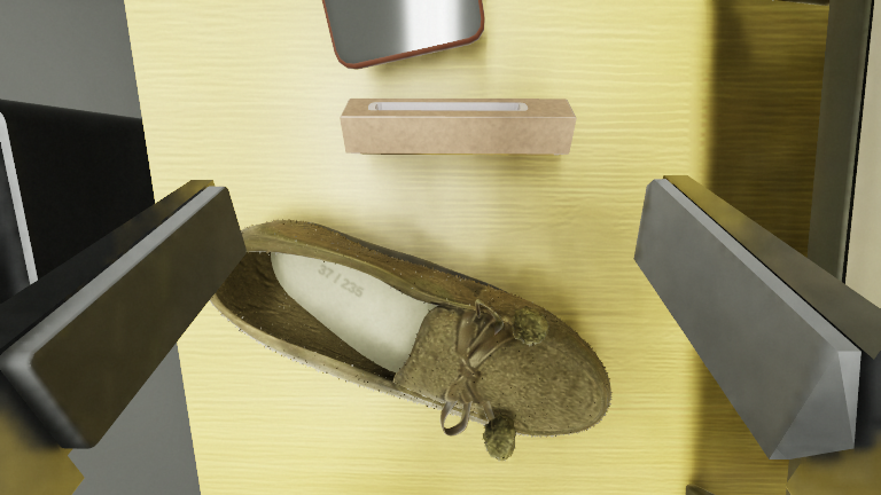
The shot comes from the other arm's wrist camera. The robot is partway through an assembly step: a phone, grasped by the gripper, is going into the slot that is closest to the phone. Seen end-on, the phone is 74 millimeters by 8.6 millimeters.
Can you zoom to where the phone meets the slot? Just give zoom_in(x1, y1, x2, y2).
zoom_in(200, 0, 570, 370)
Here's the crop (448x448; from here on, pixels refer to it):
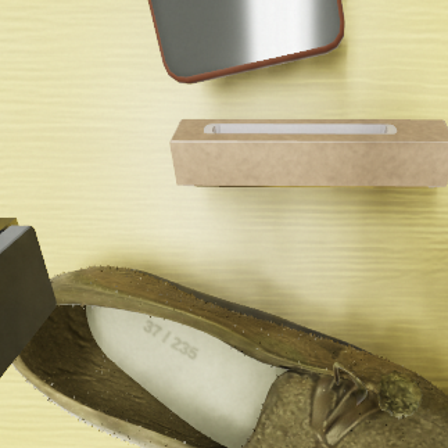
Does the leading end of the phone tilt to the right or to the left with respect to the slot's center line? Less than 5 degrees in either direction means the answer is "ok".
right
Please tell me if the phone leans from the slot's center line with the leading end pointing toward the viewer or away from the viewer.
toward
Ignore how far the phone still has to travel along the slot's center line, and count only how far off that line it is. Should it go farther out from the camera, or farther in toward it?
Farther in toward the camera, 2.9 mm.
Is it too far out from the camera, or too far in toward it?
Too far out from the camera, 2.9 mm.
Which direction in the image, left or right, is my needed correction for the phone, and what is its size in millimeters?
Right, 17.0 mm
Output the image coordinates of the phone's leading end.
(257, 68)
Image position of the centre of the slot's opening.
(299, 128)
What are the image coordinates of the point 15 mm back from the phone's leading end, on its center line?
(249, 28)
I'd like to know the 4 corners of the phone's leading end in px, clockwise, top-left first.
(176, 85), (338, 48), (338, 52), (182, 87)
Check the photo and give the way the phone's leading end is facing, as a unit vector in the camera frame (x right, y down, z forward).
[0.19, 0.95, 0.25]
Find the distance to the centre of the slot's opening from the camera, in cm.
23.2 cm
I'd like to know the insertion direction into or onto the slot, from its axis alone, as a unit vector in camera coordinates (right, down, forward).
[0.01, 0.76, 0.65]
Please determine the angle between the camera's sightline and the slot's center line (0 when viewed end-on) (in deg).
67.6 degrees
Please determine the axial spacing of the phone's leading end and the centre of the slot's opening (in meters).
0.0238 m
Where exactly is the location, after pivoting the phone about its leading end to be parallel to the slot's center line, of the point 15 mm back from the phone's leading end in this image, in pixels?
(255, 27)
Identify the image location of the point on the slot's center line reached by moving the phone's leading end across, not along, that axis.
(299, 70)
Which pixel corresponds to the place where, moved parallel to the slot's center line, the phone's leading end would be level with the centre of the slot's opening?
(260, 126)
